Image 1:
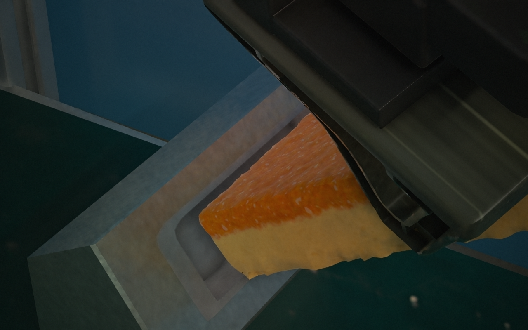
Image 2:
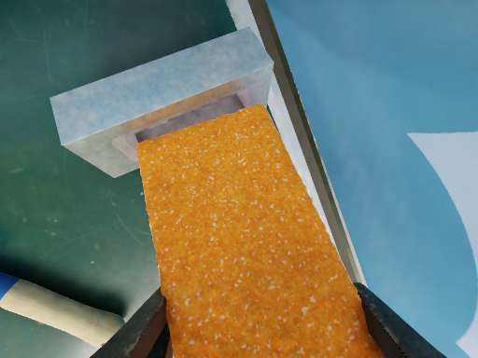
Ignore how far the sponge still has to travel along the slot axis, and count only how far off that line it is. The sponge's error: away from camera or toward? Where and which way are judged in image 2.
Toward the camera.

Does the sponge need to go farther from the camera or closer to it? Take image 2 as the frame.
Farther from the camera, by 2 mm.

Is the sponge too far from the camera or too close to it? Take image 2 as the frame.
Too close to the camera, by 2 mm.

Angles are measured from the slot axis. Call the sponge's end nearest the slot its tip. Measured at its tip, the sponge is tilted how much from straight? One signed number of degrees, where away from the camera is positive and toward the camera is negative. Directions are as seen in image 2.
+5.1°

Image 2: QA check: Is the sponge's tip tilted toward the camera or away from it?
The tip is tilted 5.1° away from the camera.

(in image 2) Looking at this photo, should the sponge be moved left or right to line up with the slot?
It should be moved left.

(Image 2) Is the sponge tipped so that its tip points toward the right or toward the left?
Its tip points toward the right.

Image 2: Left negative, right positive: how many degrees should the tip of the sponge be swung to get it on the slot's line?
-6.4°

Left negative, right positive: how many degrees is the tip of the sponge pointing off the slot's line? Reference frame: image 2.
6.4°

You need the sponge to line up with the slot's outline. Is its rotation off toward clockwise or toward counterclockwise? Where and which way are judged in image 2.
It's off toward counterclockwise.
